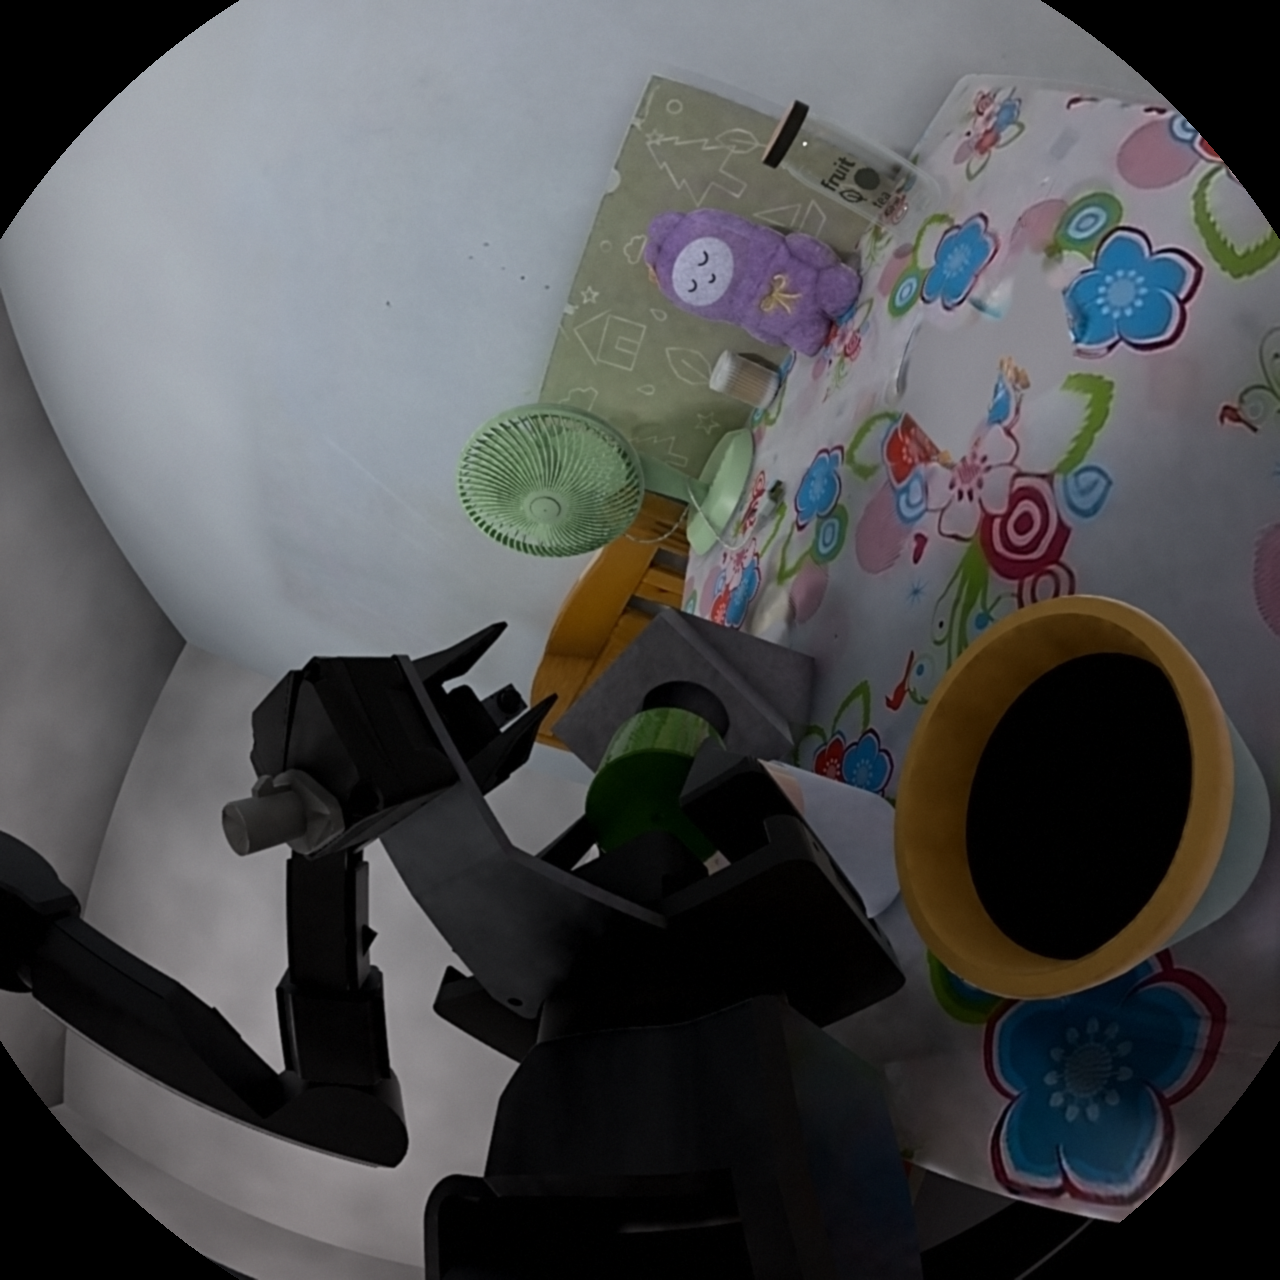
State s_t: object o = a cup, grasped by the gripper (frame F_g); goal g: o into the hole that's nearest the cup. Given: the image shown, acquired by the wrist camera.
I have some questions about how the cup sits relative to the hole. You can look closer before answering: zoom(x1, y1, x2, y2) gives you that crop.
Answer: zoom(570, 620, 820, 870)
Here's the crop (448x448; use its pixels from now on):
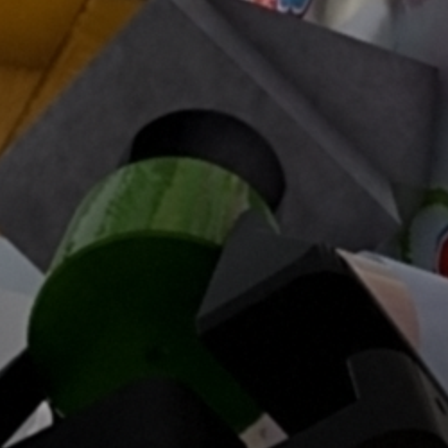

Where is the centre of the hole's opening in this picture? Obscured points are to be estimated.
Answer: (199, 193)

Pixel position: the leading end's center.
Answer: (173, 260)

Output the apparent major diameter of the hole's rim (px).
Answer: 174 px

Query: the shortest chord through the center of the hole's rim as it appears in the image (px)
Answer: 164 px

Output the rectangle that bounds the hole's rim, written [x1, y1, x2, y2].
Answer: [113, 108, 286, 274]

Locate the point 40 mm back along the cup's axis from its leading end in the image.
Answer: (159, 340)

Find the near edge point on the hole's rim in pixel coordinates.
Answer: (228, 113)

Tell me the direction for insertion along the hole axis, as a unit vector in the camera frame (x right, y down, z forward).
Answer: [0.19, -0.13, 0.97]

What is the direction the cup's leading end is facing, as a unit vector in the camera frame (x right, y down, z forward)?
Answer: [0.12, -0.17, 0.98]

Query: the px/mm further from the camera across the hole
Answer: 3.2

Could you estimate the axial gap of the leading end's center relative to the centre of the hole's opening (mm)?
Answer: 61 mm

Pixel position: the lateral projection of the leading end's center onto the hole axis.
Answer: (170, 269)

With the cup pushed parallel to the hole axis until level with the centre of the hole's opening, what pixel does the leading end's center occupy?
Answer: (201, 186)

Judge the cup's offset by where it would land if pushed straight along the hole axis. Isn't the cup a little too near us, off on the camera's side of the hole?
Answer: Yes

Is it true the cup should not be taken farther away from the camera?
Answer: No

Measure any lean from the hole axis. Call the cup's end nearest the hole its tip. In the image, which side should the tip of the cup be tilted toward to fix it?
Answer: Right

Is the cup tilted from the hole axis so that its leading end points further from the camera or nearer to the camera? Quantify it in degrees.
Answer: Nearer, 1°

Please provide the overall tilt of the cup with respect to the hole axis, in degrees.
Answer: 4°
